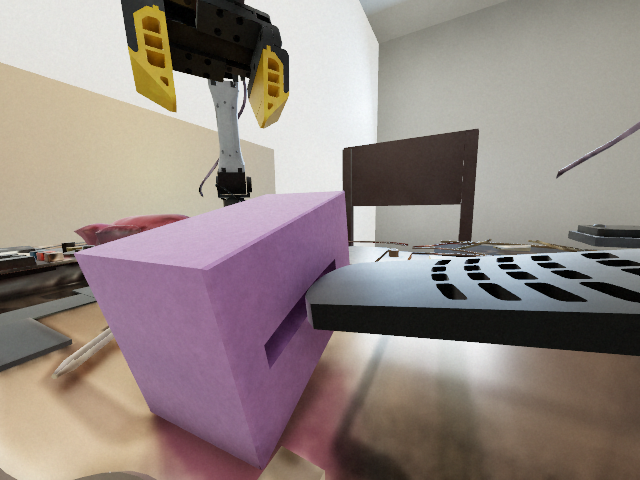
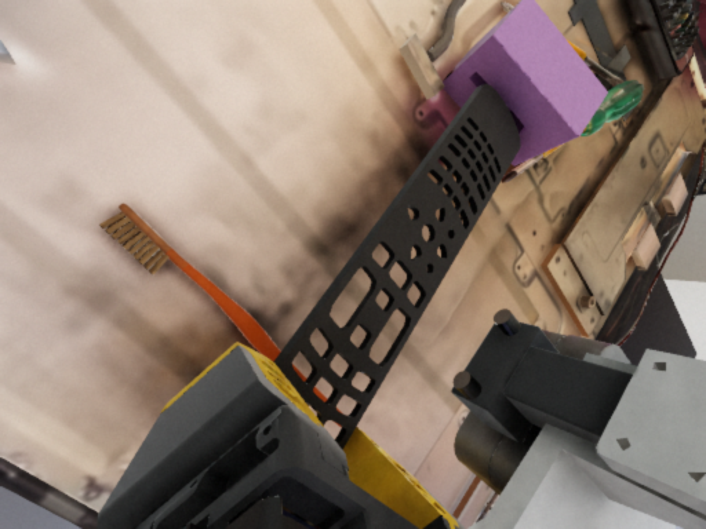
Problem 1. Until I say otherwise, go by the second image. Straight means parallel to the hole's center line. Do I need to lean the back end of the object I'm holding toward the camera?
No.

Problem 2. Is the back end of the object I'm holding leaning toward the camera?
Yes.

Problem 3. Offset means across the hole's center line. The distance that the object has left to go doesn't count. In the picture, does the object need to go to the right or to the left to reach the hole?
It needs to go to the left.

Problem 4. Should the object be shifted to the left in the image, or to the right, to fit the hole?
It should be shifted to the left.

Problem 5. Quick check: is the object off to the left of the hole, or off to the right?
It's off to the right.

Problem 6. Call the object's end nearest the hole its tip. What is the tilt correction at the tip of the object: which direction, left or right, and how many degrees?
Right, 3°

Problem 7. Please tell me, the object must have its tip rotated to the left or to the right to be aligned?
To the right.

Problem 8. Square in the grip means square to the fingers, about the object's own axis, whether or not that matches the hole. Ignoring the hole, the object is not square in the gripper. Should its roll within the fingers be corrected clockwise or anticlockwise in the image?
Anticlockwise

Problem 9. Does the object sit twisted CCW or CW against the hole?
It sits twisted 13° CW.
